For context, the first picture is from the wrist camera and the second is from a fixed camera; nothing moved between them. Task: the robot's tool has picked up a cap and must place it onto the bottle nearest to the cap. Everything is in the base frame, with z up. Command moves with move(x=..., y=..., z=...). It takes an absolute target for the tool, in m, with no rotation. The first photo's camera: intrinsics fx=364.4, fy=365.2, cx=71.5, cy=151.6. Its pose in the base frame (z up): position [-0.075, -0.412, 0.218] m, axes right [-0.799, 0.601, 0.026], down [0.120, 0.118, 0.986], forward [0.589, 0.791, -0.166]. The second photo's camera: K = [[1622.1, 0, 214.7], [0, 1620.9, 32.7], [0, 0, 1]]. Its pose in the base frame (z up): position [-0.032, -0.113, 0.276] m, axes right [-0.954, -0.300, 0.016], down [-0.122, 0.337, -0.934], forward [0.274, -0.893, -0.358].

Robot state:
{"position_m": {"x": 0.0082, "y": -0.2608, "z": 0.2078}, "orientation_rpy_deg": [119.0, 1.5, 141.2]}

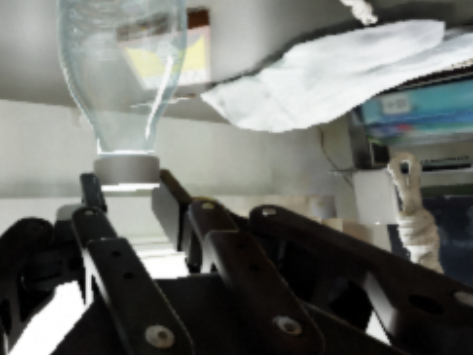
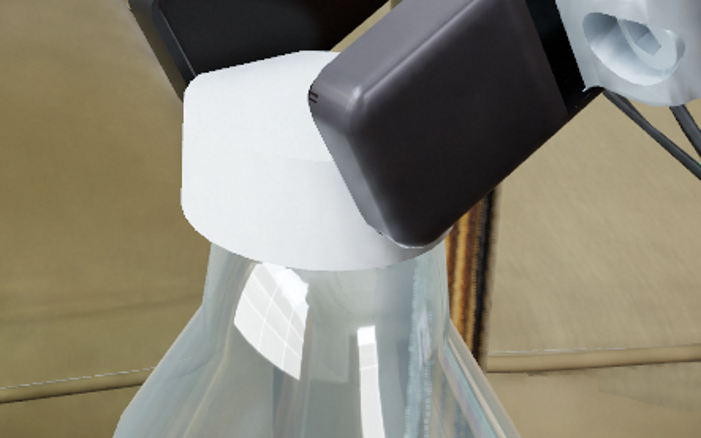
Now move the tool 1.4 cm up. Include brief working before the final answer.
Now at {"x": 0.0082, "y": -0.2608, "z": 0.2078}
Move by {"x": 0.0000, "y": 0.0000, "z": 0.0140}
x: 0.0082 + 0.0000 = 0.0082
y: -0.2608 + 0.0000 = -0.2608
z: 0.2078 + 0.0140 = 0.2218
=> move(x=0.0082, y=-0.2608, z=0.2218)

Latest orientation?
[119.0, 1.5, 141.2]

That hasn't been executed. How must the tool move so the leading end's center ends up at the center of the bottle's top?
move(x=0.0071, y=-0.2622, z=0.2050)
